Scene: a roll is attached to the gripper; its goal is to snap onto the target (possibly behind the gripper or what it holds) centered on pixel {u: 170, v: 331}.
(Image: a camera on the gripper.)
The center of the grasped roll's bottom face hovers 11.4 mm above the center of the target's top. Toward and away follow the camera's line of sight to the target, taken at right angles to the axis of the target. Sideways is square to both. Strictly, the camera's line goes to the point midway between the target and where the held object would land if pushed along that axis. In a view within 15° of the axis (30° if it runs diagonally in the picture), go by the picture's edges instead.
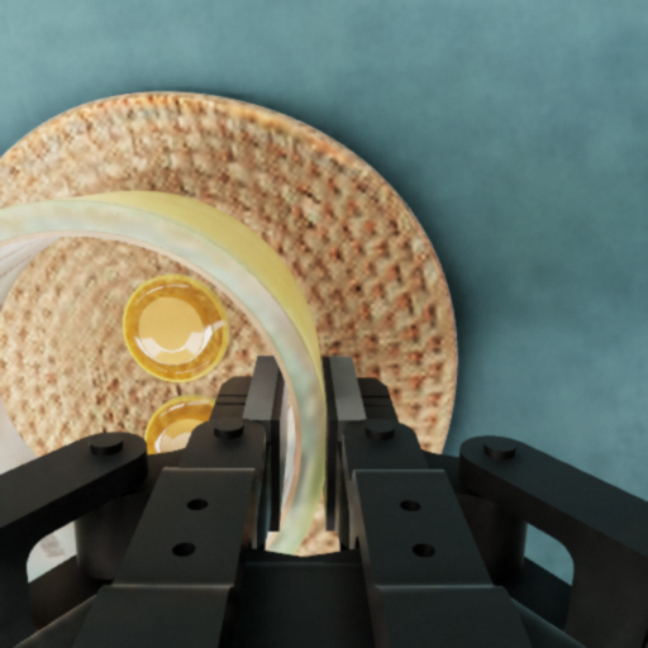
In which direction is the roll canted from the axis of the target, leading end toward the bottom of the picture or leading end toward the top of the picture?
Up
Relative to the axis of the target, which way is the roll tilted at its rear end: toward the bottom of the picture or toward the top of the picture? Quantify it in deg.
6.7° down
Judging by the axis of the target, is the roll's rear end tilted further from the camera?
No
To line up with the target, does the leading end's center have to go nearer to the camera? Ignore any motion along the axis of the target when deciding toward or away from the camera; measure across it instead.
Yes
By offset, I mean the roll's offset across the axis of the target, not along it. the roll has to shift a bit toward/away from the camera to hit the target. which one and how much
toward, 5.6 mm
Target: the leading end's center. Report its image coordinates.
(147, 366)
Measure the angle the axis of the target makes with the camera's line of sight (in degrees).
24.1
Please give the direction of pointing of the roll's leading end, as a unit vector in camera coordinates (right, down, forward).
[-0.04, -0.22, 0.98]
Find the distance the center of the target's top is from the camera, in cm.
19.6 cm
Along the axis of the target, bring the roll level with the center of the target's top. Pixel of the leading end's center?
(163, 356)
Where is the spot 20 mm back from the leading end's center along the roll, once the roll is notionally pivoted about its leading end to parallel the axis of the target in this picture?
(112, 388)
